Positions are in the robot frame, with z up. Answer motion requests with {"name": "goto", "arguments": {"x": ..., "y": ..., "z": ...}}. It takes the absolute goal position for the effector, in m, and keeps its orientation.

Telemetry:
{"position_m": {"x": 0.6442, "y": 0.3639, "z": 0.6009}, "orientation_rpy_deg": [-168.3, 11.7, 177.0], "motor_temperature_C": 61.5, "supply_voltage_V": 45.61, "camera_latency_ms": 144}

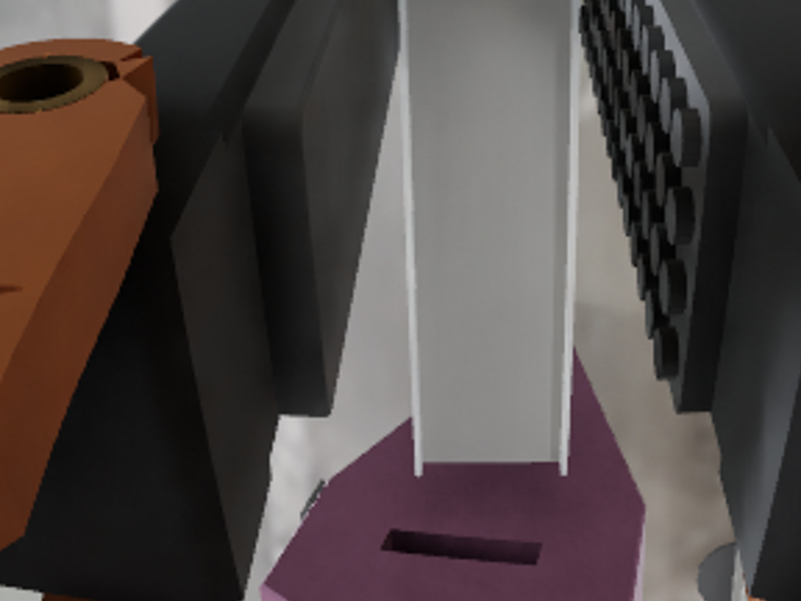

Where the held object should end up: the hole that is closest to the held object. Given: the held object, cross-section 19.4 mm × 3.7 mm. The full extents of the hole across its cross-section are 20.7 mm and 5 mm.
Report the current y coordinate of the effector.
0.3639 m
